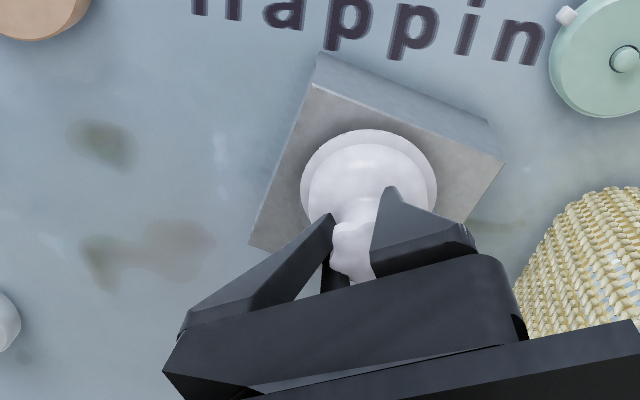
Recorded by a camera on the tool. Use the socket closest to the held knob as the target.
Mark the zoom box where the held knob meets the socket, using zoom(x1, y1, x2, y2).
zoom(200, 40, 500, 340)
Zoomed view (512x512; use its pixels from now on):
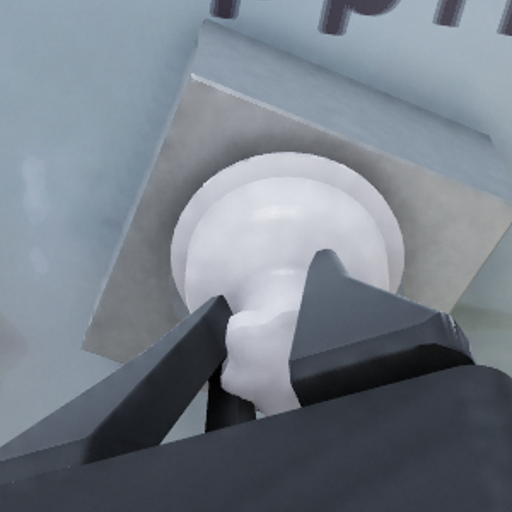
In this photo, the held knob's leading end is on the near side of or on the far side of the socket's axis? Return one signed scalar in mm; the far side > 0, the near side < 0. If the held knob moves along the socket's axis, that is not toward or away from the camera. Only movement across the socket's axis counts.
-13.1
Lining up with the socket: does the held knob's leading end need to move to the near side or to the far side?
far side
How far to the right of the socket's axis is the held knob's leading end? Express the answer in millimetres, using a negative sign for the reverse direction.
0.1
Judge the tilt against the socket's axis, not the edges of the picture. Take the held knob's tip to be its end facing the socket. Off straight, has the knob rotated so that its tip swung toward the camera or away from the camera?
Away from the camera
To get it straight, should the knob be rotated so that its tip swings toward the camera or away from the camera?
Toward the camera
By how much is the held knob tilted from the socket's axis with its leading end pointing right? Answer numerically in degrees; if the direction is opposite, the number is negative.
0
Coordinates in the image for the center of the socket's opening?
(285, 290)
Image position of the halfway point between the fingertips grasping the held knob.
(280, 298)
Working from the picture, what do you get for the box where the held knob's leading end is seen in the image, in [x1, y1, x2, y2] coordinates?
[174, 151, 401, 347]
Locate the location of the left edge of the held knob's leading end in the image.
(173, 256)
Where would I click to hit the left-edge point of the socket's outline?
(169, 290)
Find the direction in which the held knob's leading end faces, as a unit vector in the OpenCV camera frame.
[0.08, -0.52, 0.85]
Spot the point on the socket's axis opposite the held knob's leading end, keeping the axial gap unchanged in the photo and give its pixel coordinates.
(285, 302)
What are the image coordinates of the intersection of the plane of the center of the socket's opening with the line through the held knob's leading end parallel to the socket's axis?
(286, 244)
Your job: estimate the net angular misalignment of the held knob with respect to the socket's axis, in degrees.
2 degrees
